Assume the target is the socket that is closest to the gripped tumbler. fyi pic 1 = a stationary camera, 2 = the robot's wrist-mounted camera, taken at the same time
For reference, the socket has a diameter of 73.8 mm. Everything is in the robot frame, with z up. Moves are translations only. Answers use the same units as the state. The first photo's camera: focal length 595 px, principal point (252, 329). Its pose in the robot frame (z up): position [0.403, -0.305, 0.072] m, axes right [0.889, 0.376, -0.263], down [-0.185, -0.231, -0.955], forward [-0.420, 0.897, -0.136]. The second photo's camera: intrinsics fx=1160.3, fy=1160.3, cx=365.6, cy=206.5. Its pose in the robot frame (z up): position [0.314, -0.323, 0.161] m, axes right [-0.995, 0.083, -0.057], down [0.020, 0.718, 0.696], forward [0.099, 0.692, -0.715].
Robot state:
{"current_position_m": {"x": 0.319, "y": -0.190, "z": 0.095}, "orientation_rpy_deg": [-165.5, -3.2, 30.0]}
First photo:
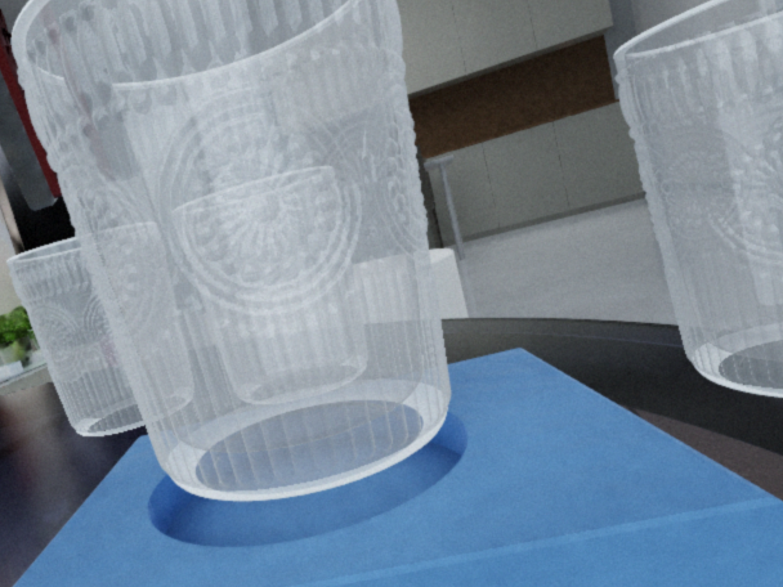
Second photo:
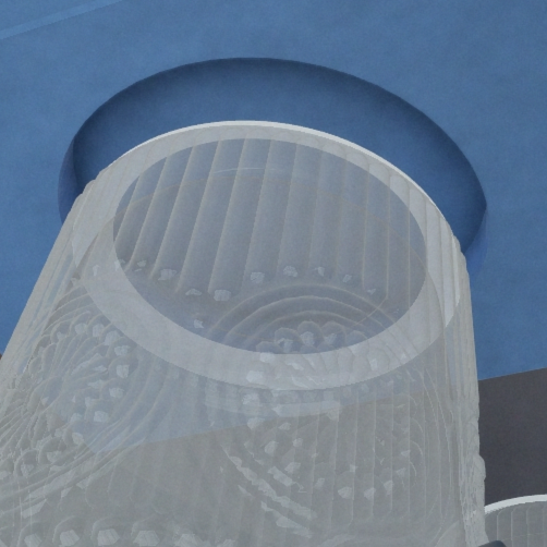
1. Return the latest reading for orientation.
[-165.5, -3.2, 30.0]
